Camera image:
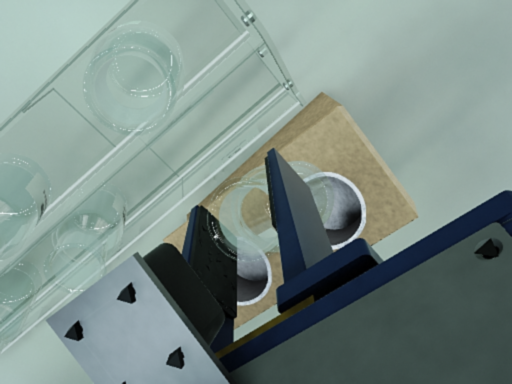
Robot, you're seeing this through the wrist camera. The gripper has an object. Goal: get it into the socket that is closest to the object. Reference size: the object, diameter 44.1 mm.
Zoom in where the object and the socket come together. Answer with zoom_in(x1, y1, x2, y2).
zoom_in(190, 100, 400, 310)
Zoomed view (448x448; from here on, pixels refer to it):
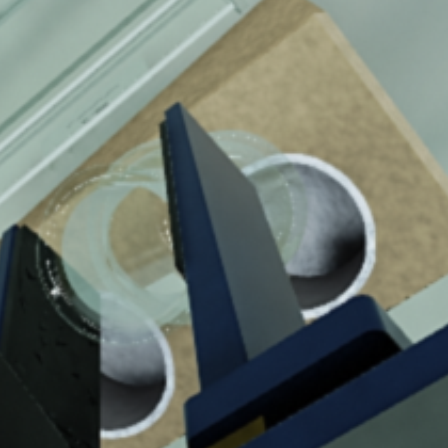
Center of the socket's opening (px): x=289, y=237
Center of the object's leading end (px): x=232, y=208
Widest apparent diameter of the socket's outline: 154 px
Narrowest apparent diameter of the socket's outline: 146 px
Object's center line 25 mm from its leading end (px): x=208, y=217
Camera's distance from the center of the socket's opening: 27.9 cm
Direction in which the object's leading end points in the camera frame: [0.34, -0.09, 0.94]
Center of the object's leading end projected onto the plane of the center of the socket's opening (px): x=241, y=197
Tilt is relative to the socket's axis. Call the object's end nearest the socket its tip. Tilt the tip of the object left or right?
Left
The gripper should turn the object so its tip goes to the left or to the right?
So the tip goes to the left.
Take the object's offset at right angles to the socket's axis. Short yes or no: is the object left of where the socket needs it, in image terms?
Yes
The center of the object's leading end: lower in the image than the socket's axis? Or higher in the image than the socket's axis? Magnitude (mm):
11.4 mm higher
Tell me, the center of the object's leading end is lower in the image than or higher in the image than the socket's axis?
Higher
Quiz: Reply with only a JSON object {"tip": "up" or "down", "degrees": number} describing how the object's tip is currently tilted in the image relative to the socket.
{"tip": "down", "degrees": 6}
